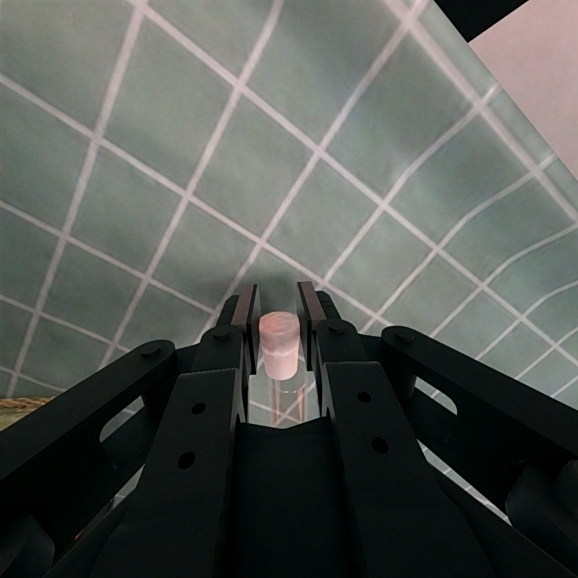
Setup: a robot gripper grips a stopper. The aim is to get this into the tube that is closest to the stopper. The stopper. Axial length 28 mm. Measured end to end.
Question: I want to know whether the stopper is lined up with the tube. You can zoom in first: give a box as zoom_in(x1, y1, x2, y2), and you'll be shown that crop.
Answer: zoom_in(210, 320, 330, 440)
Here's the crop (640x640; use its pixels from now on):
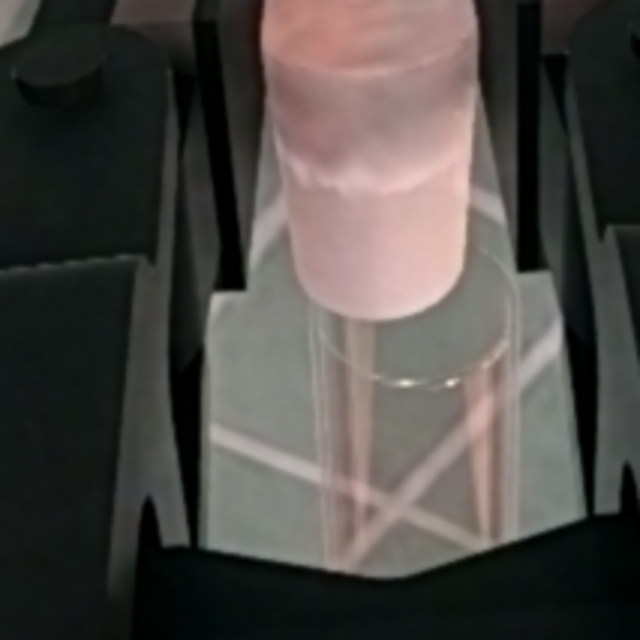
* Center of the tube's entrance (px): x=414, y=302
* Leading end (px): x=379, y=261
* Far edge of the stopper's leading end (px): x=378, y=205
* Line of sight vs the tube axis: 46 degrees
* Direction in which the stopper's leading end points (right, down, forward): [0.02, 0.91, 0.41]
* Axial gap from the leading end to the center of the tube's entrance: 2.3 mm
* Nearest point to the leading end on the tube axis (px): x=414, y=283
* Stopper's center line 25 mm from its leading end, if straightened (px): x=370, y=37
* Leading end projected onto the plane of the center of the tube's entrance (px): x=380, y=280

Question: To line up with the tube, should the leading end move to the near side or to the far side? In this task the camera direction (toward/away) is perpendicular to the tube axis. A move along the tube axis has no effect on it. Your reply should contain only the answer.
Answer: Near side

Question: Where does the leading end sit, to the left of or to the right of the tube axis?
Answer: Left

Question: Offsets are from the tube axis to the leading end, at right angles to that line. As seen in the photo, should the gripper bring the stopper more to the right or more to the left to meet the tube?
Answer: It should bring it more to the right.
